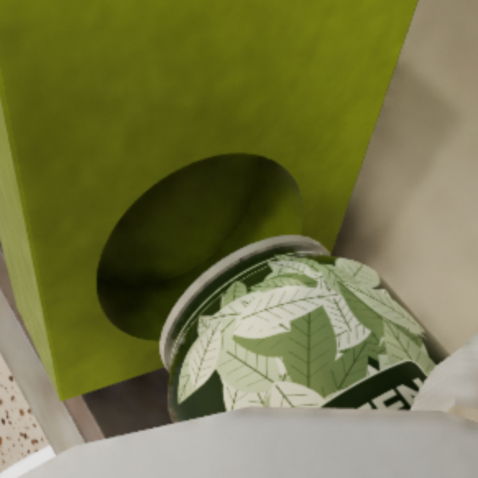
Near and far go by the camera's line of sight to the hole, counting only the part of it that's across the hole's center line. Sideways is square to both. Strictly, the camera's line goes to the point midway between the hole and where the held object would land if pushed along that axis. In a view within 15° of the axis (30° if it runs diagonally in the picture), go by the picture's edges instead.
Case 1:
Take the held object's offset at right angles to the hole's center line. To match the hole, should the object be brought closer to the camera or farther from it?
Farther
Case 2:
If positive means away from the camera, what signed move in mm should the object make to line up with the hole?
+4.2 mm
